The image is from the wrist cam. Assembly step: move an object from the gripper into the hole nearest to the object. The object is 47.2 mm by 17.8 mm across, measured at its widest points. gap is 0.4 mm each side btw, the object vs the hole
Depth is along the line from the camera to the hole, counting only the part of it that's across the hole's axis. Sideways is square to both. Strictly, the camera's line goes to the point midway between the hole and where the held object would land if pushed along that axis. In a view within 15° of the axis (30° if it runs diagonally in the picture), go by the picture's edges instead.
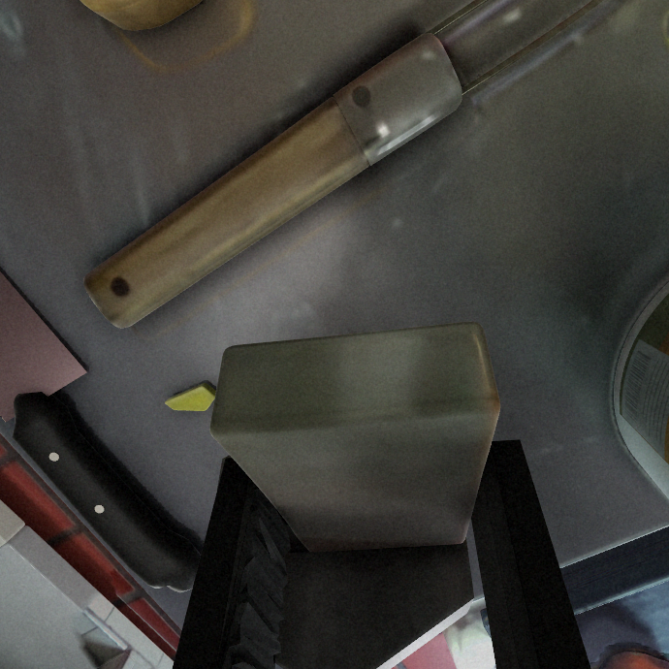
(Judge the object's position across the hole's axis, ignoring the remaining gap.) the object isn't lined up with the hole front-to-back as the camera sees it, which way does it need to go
back, away from the camera

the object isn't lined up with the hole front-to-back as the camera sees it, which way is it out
forward, toward the camera

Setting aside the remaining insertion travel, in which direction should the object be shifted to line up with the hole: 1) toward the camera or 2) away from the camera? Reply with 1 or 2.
2

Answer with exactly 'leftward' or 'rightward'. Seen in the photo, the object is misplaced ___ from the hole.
rightward

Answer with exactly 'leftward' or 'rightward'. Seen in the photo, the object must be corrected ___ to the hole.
leftward

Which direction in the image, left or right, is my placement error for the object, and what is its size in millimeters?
Right, 14 mm
